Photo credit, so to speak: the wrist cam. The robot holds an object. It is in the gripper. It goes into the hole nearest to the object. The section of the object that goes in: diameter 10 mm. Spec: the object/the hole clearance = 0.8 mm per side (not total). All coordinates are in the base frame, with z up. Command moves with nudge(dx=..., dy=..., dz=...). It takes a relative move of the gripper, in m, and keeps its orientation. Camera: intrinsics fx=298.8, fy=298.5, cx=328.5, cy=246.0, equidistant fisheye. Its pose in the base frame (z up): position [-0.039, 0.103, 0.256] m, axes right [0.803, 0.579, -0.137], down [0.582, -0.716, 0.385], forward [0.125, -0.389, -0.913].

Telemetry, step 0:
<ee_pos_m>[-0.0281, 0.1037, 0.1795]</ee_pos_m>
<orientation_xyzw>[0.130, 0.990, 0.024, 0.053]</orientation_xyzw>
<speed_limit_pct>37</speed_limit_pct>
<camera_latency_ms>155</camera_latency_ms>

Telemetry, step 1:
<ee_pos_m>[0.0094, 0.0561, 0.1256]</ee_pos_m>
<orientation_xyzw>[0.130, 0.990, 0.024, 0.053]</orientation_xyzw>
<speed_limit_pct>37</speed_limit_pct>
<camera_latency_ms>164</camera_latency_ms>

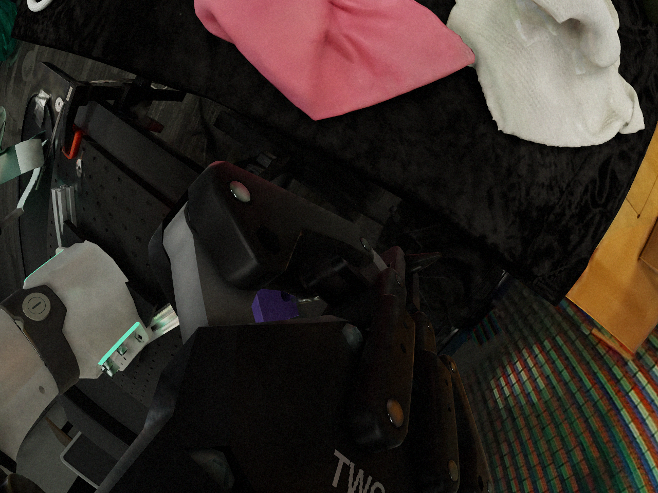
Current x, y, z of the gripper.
[0.0094, 0.0561, 0.1256]

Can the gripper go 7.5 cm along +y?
nudge(dx=0.0000, dy=0.0750, dz=0.0000)

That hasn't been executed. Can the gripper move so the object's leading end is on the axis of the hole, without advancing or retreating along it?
nudge(dx=-0.0029, dy=0.0025, dz=-0.0037)

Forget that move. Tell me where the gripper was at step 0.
[-0.0281, 0.1037, 0.1795]

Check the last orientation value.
[0.130, 0.990, 0.024, 0.053]
